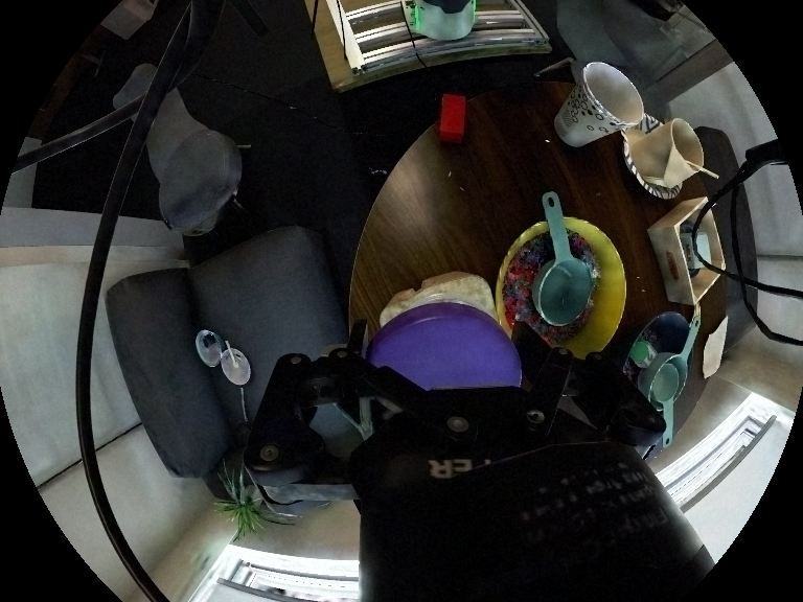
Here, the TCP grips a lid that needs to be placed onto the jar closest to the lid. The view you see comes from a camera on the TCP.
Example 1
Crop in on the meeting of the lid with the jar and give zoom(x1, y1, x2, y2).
zoom(360, 250, 590, 480)
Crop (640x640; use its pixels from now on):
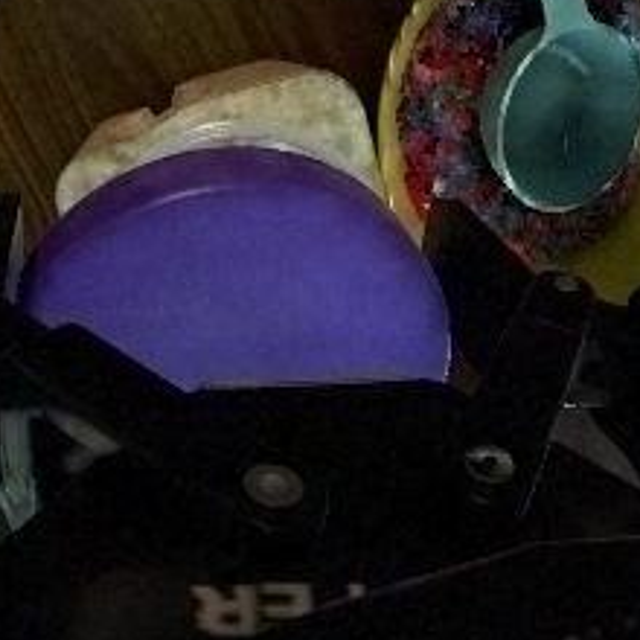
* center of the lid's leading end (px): (223, 353)
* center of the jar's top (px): (248, 293)
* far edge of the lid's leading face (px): (258, 496)
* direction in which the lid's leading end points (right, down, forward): [-0.03, -0.36, 0.93]
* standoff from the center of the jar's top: 41.7 mm

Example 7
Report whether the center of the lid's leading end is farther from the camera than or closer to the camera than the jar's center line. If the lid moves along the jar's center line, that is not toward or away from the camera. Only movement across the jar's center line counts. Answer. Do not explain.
closer

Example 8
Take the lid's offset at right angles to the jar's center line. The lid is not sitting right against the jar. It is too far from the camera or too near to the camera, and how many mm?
Too near to the camera, by 2.5 mm.

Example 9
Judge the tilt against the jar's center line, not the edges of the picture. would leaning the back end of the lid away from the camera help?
no

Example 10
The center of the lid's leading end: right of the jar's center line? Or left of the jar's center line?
left
